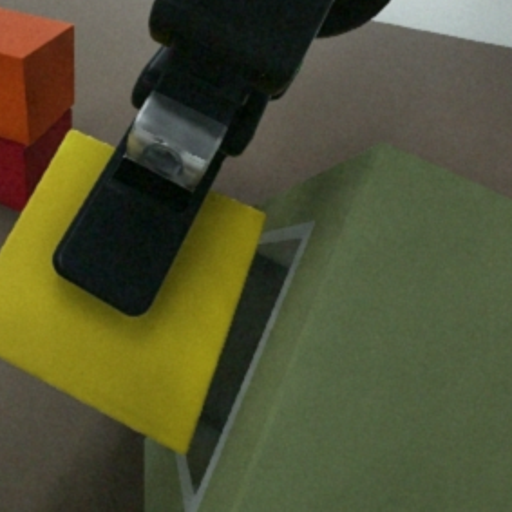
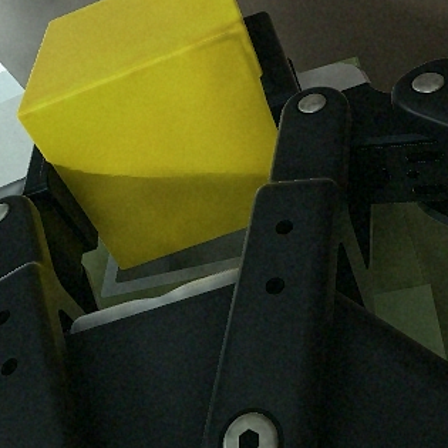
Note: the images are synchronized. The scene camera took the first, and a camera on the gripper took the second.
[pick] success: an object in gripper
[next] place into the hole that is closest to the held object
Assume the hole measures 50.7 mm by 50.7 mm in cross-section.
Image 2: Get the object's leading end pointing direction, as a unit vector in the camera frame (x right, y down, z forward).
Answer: [0.35, 0.76, 0.55]
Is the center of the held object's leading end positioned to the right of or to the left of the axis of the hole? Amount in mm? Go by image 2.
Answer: right, 0.4 mm
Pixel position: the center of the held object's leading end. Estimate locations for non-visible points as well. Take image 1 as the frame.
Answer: (207, 324)
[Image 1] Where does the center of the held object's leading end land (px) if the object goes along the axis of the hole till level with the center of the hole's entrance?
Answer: (227, 334)
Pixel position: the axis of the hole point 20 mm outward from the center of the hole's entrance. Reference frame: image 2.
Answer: (183, 138)
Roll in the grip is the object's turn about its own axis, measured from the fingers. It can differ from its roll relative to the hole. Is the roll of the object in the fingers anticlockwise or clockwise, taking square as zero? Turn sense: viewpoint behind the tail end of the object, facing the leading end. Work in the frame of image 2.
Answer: anticlockwise
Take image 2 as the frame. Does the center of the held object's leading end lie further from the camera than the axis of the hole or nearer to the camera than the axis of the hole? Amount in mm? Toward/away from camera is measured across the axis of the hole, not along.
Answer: nearer, 0.5 mm
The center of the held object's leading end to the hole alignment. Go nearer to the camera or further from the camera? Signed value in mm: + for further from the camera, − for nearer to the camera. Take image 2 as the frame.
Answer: 0.5
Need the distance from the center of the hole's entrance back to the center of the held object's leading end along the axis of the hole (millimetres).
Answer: 5.3 mm
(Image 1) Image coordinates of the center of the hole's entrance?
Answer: (227, 336)
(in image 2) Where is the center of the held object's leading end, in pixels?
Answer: (205, 178)
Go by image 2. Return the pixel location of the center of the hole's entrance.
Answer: (210, 191)
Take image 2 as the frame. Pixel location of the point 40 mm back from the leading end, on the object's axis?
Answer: (144, 54)
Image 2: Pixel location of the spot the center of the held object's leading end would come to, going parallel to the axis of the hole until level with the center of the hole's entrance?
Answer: (212, 191)
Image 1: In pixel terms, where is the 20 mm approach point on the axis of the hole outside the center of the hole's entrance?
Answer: (154, 296)
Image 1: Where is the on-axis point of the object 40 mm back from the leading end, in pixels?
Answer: (65, 254)
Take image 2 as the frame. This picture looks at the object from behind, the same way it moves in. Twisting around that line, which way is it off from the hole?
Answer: Counterclockwise.
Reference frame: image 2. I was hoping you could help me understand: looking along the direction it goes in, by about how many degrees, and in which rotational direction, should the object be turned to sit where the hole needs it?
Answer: 9° clockwise
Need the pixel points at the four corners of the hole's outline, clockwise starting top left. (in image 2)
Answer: (139, 154), (291, 112), (308, 241), (114, 284)
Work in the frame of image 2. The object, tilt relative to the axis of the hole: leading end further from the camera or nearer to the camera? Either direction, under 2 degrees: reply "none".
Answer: nearer
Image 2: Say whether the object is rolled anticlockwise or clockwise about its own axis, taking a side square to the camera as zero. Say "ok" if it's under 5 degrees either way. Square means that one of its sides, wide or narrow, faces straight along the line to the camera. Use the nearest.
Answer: clockwise
